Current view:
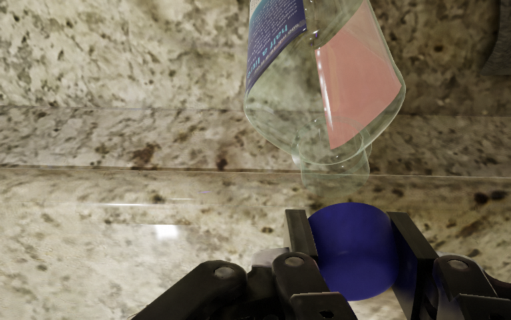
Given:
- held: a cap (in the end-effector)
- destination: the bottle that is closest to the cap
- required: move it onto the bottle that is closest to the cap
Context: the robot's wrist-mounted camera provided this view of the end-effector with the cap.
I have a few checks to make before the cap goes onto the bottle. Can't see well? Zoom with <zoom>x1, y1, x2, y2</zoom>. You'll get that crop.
<zoom>280, 90, 490, 300</zoom>
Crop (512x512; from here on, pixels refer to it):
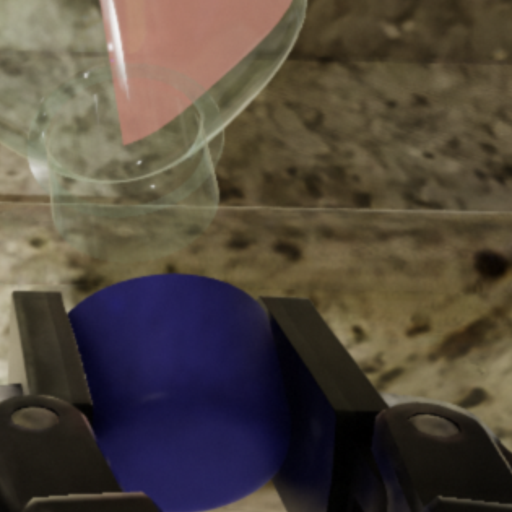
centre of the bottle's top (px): (134, 205)
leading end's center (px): (160, 345)
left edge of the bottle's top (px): (51, 217)
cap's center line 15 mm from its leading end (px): (174, 433)
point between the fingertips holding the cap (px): (153, 353)
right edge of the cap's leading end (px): (271, 330)
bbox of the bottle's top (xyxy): [50, 141, 220, 262]
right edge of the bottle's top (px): (219, 191)
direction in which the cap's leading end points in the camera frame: [0.01, -0.68, 0.73]
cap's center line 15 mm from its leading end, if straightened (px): (174, 432)
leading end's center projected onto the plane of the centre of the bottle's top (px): (142, 240)
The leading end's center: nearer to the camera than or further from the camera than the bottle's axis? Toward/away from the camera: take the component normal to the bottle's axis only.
further
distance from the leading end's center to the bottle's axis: 8.0 mm
